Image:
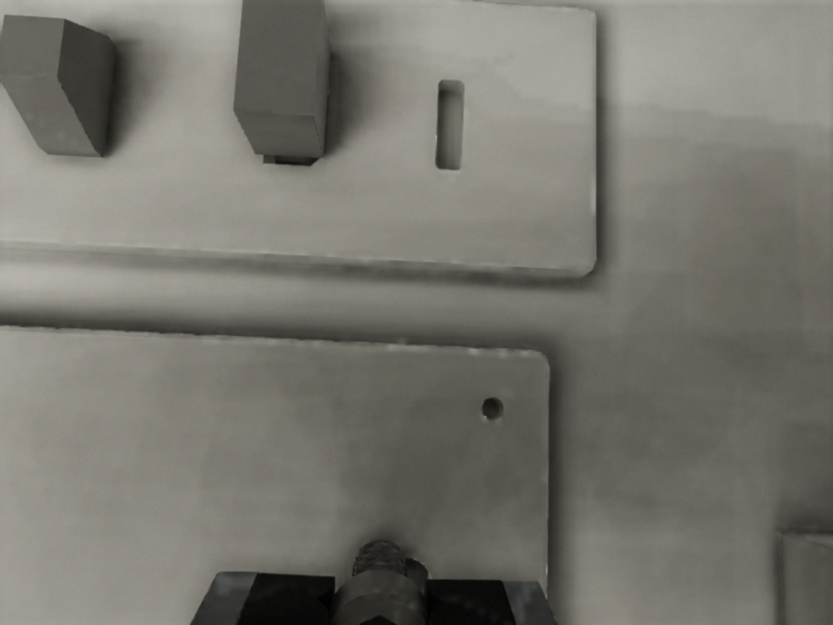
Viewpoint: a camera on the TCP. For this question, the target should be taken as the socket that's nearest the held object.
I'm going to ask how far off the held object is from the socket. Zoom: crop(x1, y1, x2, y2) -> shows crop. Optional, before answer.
crop(270, 415, 480, 625)
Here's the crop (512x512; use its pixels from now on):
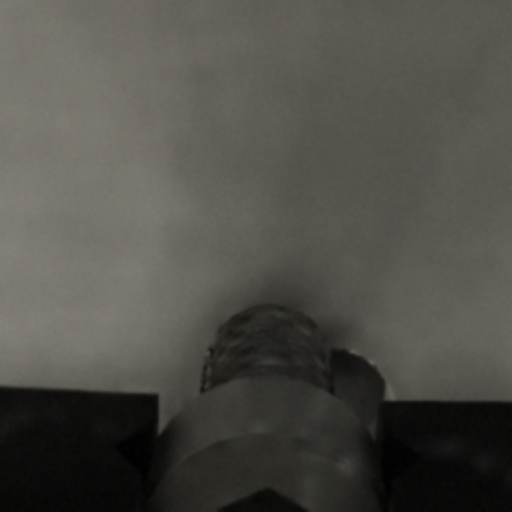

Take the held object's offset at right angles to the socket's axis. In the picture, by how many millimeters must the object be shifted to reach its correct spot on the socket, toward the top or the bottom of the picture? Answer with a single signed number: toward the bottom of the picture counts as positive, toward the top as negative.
+3.9 mm
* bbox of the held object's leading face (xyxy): [203, 300, 332, 431]
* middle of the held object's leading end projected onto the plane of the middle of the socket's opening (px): (268, 355)
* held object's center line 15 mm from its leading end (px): (265, 458)

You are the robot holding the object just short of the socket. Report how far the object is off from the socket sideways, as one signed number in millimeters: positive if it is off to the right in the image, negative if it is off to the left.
-4.2 mm

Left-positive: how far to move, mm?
-4.2 mm
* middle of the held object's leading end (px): (268, 366)
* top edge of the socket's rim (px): (331, 349)

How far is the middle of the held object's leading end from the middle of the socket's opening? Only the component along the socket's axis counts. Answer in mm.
Hard to tell from nearly end-on: probably 0 to 5 mm. A look from the side would help.
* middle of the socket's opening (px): (331, 416)

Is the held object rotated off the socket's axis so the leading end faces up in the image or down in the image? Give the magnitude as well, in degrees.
6° up

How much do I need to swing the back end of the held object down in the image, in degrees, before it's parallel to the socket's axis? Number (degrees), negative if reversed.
-6
